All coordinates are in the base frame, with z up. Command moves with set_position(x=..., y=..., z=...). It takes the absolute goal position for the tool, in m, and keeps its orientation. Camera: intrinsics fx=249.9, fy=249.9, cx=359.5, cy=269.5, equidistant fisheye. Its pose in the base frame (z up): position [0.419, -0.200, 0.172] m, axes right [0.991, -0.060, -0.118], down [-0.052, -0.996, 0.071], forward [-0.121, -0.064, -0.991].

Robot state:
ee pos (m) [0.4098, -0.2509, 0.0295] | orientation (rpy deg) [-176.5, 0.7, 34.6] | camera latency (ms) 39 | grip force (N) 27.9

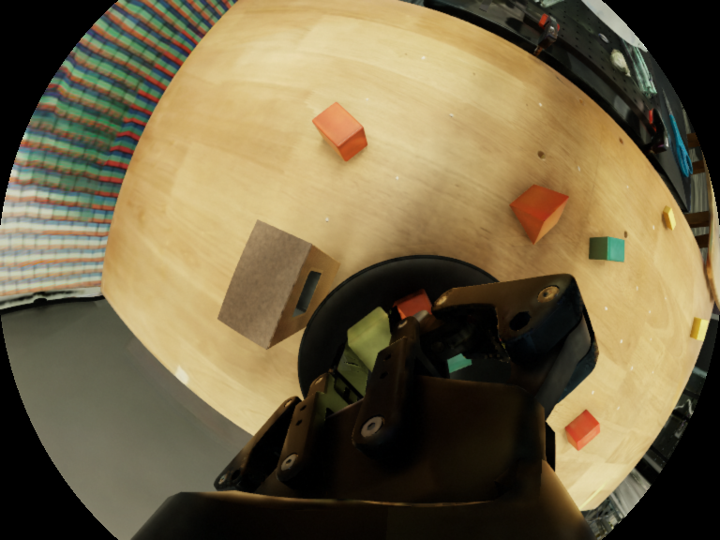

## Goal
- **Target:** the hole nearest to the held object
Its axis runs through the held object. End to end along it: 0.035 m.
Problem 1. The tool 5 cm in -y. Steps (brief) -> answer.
Now at [0.4098, -0.2509, 0.0295]
Move by [0.0000, -0.0500, 0.0000]
x: 0.4098 + 0.0000 = 0.4098
y: -0.2509 - 0.0500 = -0.3009
z: 0.0295 + 0.0000 = 0.0295
Answer: set_position(x=0.4098, y=-0.3009, z=0.0295)
